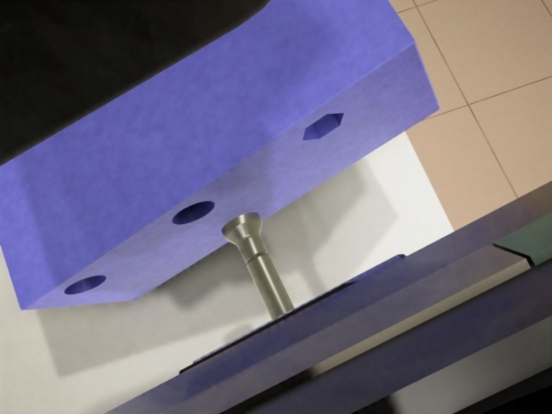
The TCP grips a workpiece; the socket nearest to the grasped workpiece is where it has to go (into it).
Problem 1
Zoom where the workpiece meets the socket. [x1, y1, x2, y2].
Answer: [100, 70, 330, 300]
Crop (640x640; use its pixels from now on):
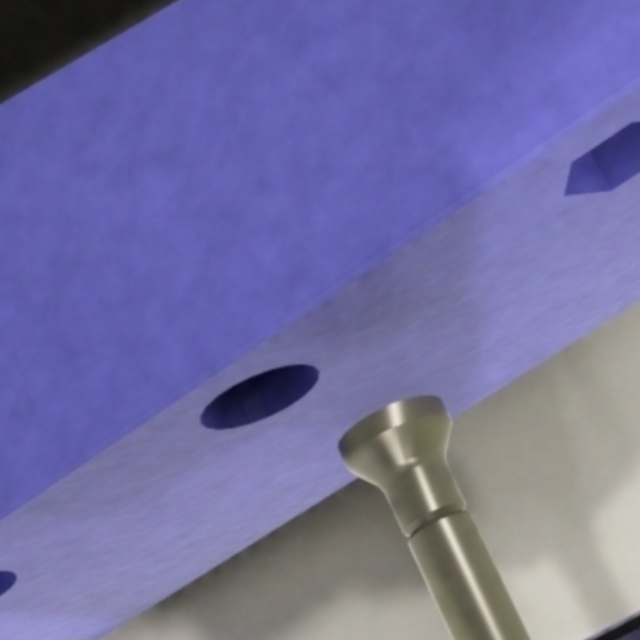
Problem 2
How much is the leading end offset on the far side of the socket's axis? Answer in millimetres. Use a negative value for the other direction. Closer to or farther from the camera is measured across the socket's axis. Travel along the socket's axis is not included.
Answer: -0.7
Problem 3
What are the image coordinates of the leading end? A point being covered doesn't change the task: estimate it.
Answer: (388, 420)
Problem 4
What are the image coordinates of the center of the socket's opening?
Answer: (260, 397)
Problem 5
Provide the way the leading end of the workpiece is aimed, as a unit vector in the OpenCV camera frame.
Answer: [-0.43, -0.85, 0.32]
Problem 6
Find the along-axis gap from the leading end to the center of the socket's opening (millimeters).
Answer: 7.2 mm
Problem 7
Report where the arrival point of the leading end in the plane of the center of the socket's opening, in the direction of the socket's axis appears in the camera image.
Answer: (355, 351)
